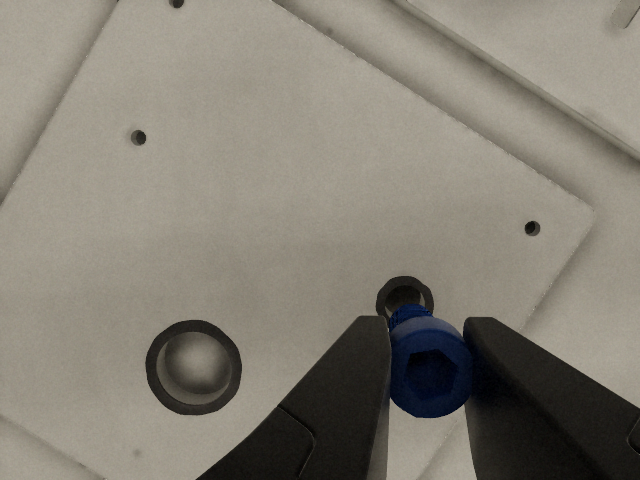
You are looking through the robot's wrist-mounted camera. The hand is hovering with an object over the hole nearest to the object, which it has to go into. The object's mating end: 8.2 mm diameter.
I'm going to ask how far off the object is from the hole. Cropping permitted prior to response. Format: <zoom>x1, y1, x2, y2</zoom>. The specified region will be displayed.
<zoom>300, 230, 490, 420</zoom>
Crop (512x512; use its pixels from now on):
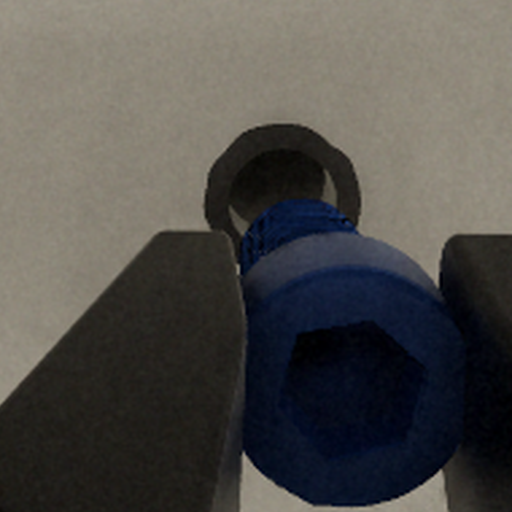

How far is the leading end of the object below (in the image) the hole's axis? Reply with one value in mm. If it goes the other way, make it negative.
-3.3
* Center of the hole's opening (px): [282, 202]
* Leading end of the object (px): [300, 257]
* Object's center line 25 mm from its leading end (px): [342, 368]
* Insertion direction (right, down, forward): [0.04, -0.12, 0.99]

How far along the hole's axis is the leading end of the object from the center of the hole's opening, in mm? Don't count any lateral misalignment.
Unclear when looking along the axis: about 31 to 49 mm. A side view would help.
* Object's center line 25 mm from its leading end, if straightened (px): [341, 368]
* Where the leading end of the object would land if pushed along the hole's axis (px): [264, 162]
